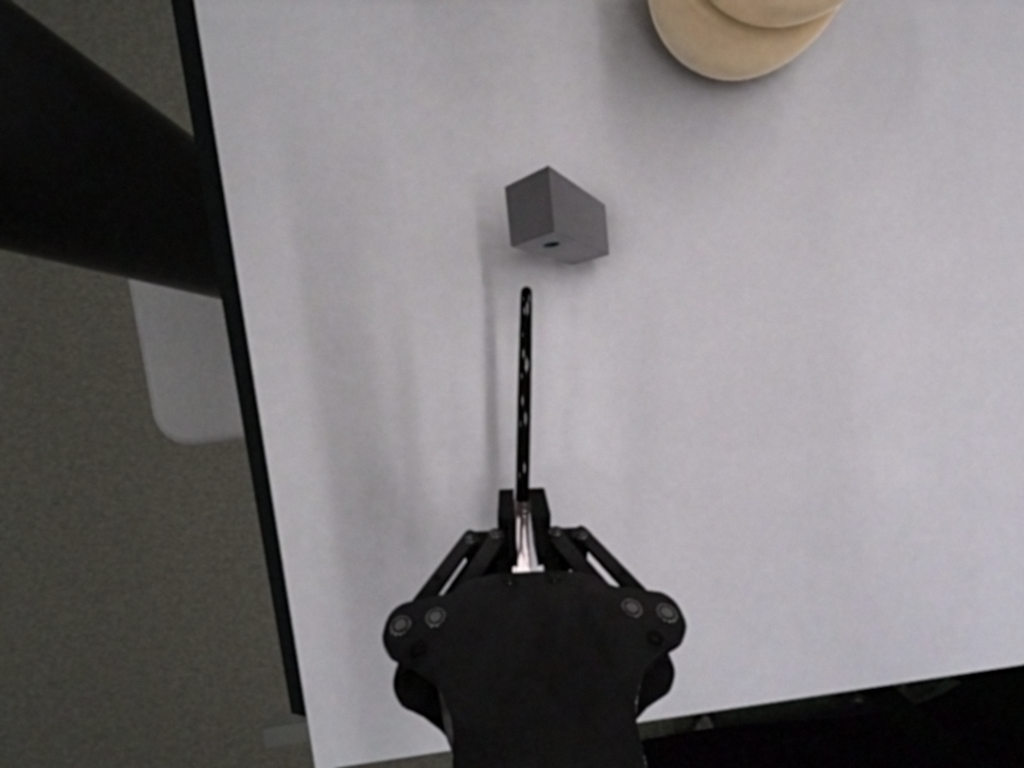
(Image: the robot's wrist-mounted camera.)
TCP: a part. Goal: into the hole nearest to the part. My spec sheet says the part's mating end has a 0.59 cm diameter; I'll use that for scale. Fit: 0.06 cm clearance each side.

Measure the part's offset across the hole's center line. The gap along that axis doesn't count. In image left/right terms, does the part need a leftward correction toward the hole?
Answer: No
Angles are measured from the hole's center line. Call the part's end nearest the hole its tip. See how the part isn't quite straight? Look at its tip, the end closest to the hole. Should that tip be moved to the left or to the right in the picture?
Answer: Left
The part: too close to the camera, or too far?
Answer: Too close
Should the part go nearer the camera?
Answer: No
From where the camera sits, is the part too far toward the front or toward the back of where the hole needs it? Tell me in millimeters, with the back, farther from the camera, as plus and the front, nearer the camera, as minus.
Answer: -8.7 mm
